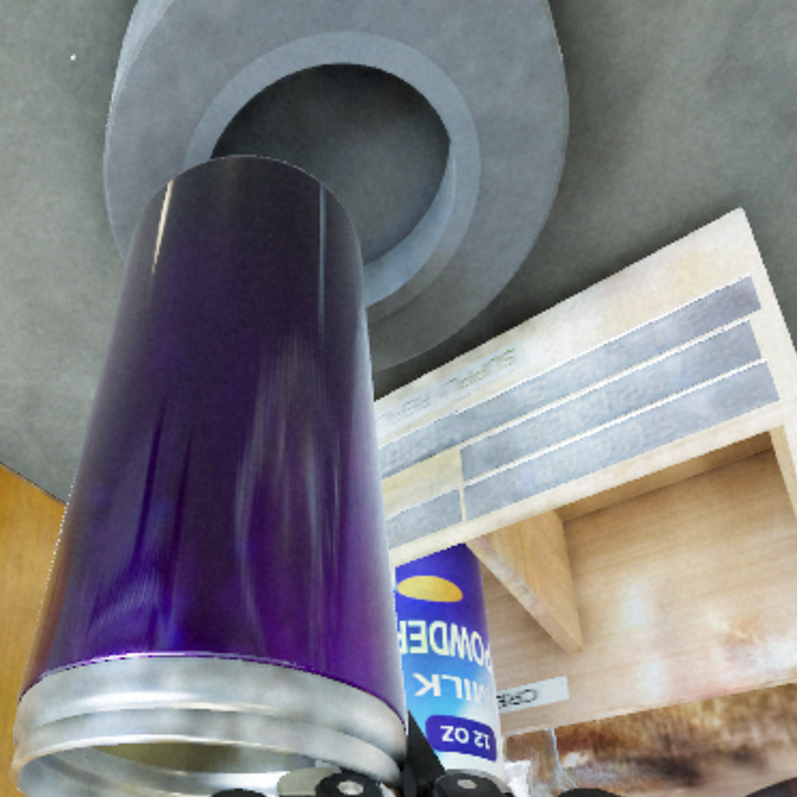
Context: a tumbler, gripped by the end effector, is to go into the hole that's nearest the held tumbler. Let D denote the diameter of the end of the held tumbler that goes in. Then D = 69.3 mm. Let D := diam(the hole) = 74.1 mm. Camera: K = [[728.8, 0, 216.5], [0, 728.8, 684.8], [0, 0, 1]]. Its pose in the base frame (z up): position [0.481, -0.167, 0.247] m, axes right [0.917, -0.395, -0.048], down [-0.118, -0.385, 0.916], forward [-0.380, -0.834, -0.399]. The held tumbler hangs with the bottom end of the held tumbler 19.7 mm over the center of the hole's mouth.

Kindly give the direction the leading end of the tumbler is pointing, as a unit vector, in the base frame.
[0.02, 0.01, -1.00]

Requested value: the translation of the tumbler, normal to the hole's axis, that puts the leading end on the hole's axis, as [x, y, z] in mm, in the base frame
[23.6, -4.1, 0.0]

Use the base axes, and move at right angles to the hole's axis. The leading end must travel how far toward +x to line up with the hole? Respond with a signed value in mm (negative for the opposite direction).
23.6

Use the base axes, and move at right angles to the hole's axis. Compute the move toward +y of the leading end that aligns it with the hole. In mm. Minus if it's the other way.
-4.1

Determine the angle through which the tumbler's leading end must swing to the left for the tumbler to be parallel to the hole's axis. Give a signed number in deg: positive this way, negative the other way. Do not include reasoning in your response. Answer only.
1

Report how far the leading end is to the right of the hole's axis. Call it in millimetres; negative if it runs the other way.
-23.7

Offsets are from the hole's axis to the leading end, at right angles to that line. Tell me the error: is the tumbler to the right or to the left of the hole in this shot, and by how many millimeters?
To the left, 23.7 millimeters

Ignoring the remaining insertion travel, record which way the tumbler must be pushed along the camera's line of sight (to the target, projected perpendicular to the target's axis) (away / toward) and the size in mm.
Toward, 3.9 mm

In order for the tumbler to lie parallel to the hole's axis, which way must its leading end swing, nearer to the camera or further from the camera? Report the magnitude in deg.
1 degree further

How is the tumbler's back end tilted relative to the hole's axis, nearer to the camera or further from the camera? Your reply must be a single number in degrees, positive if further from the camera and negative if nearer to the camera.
1
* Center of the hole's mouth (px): (325, 210)
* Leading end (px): (244, 270)
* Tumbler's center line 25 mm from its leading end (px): (240, 332)
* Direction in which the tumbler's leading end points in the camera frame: [0.07, -0.92, 0.38]
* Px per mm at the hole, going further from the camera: 3.3
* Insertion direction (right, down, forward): [0.05, -0.92, 0.40]
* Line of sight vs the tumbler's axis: 38 degrees
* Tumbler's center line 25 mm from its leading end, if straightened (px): (241, 331)
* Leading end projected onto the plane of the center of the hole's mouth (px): (246, 226)
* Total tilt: 1 degree
